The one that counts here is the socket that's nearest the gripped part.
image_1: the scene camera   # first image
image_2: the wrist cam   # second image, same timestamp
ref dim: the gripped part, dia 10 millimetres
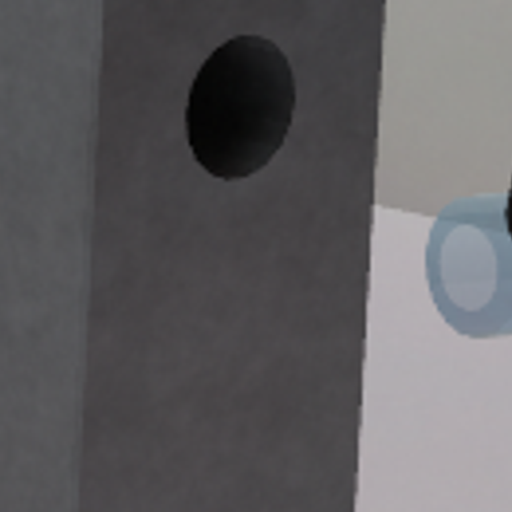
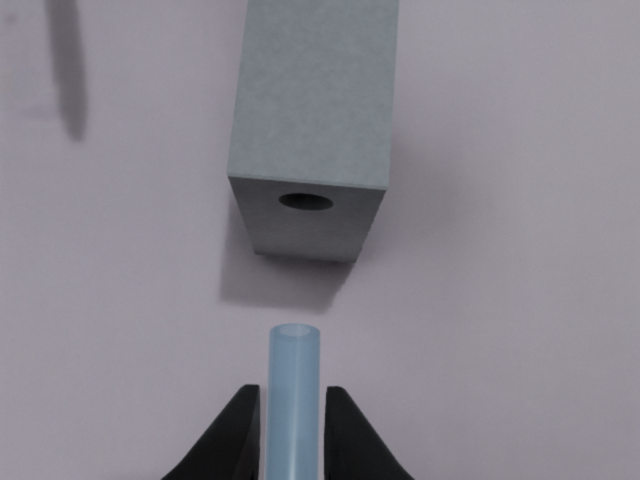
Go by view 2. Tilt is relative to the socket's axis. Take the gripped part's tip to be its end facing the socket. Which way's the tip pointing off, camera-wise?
Away from the camera.
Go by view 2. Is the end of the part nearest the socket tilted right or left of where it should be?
left
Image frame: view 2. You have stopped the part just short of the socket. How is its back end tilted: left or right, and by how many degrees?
Right, 4°
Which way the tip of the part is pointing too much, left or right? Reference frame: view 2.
It points too much to the left.
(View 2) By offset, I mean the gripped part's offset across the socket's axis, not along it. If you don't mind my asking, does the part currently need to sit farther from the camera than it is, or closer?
closer
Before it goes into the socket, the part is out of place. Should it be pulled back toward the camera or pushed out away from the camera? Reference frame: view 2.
Pulled back
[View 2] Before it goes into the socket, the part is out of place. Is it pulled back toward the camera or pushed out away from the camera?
Pushed out
